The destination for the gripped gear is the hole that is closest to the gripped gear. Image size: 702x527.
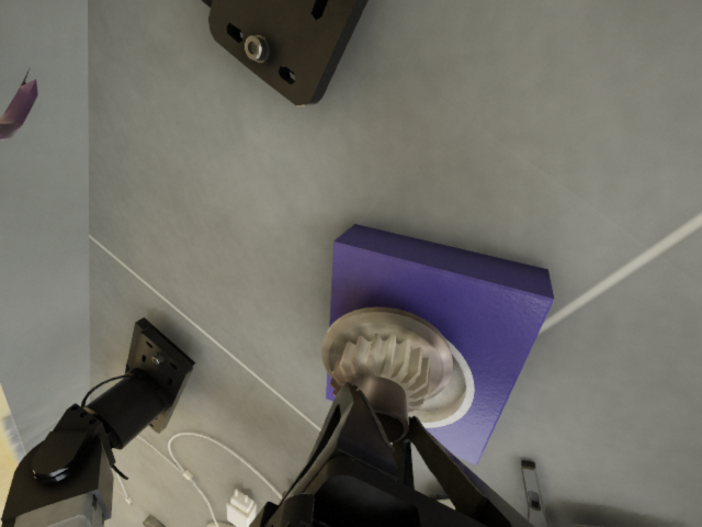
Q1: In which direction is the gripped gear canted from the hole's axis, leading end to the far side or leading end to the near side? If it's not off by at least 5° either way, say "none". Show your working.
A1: If it were straight, the gripped gear would be seen about 46° from end-on
It's seen about 49° from end-on
Its rear end leans 49 - 46 = 3° to the far side, so its leading end points to the near side
Answer: none
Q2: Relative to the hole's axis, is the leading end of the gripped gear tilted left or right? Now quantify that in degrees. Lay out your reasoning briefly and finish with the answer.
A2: Leading end at (385, 356)
30 mm back along its center line: (379, 399)
If it were straight, that would be at (367, 392)
The difference has a component of 13.8 px right
At about 1.91 px/mm, that's 13.8 / 1.91 = 7.2 mm
Its rear end leans asin(7.2 / 30) = 14° that way, so its leading end points left
Answer: left, 14°
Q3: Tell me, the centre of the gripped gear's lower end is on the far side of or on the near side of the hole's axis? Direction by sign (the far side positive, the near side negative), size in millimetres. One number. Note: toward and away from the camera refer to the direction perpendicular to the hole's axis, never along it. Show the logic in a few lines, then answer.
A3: Leading end at (385, 356), hole at (403, 376)
Gap along the axis ≈ 13.2 mm
Pushed straight in, it lands at (391, 342)
Its miss has a component of 24.8 px to the near side
Scale that way ≈ 1.09 px/mm
Offset = 24.8 / 1.09 = 22.8 mm
Answer: -22.8
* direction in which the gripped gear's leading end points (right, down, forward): [0.19, -0.54, 0.82]
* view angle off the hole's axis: 47°
